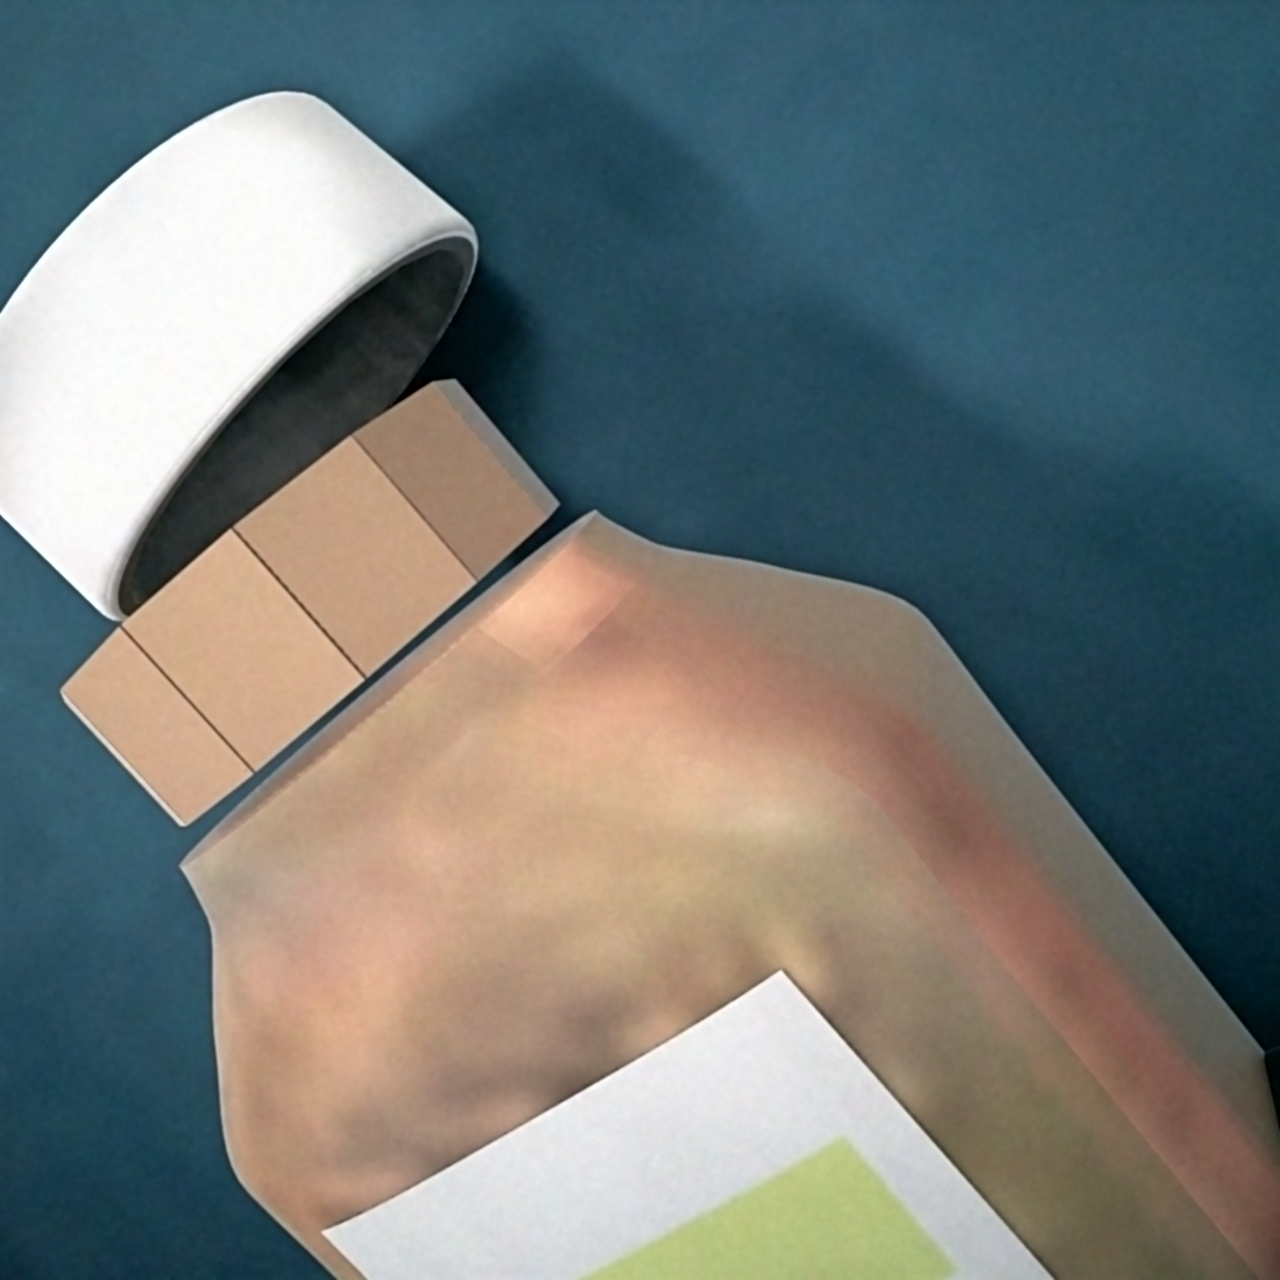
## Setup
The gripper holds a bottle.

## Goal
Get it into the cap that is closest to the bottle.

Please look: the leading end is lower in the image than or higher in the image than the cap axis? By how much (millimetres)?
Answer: lower, 8.0 mm

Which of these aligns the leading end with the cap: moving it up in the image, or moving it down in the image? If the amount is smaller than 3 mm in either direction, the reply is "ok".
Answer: up

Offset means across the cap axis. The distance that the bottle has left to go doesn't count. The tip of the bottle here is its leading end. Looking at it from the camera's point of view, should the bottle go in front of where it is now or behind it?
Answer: behind

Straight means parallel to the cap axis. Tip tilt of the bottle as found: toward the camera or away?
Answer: As found, the tip is tilted 5° toward the camera.

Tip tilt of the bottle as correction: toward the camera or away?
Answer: As correction, the tip should be tilted 5° away from the camera.

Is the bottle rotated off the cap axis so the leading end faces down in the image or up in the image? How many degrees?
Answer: up, 7°
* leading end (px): (263, 537)
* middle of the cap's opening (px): (305, 431)
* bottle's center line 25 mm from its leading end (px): (492, 796)
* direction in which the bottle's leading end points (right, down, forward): [-0.64, -0.76, -0.14]
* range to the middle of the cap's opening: 11.2 cm
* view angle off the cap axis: 77°
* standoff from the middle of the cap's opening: 5.2 mm
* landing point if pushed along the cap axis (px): (208, 488)
